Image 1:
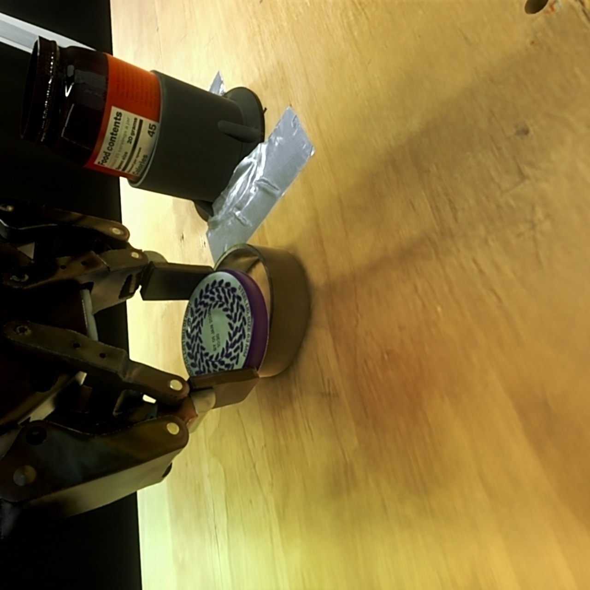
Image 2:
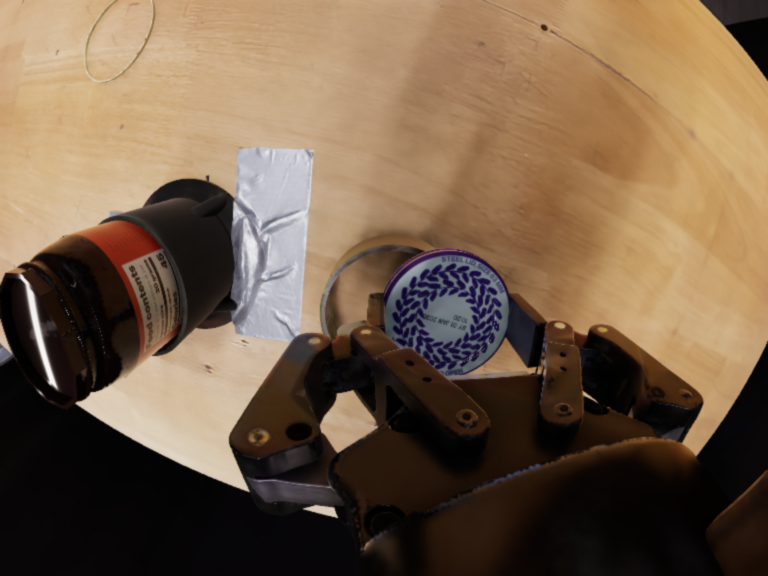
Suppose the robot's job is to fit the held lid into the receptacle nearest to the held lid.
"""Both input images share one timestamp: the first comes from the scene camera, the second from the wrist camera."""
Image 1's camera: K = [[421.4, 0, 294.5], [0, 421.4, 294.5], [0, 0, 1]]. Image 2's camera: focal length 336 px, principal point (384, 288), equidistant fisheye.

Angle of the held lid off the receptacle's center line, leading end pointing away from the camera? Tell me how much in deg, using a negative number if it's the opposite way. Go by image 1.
+5
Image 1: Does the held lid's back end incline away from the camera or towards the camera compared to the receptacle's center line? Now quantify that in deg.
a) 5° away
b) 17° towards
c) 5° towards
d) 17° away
c
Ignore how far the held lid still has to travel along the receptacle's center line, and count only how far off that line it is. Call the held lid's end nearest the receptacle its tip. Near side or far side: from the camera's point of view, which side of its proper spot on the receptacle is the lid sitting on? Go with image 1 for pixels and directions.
Near side
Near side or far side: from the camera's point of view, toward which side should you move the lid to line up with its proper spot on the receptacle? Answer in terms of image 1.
Far side
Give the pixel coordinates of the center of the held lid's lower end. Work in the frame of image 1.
(227, 332)
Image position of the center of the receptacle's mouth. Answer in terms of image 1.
(233, 311)
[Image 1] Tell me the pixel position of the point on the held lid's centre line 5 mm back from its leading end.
(220, 331)
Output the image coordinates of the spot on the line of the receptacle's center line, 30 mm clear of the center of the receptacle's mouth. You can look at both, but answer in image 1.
(187, 307)
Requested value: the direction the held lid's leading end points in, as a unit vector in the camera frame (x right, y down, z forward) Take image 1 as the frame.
[0.71, 0.13, 0.70]
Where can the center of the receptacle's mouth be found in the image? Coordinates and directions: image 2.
(392, 318)
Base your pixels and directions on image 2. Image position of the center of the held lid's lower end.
(445, 313)
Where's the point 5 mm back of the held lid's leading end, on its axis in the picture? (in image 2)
(447, 316)
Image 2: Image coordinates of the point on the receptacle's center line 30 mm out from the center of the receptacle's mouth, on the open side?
(392, 343)
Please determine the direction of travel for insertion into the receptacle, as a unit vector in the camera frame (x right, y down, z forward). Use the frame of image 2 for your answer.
[0.02, -0.32, 0.95]
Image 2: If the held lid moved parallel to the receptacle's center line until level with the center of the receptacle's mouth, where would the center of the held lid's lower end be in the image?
(440, 300)
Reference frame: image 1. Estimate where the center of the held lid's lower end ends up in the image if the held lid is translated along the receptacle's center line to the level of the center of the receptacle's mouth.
(256, 333)
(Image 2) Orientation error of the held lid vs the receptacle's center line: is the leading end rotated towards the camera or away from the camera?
Away
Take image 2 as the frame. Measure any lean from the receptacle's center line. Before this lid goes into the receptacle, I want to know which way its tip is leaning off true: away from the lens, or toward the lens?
Away from the lens
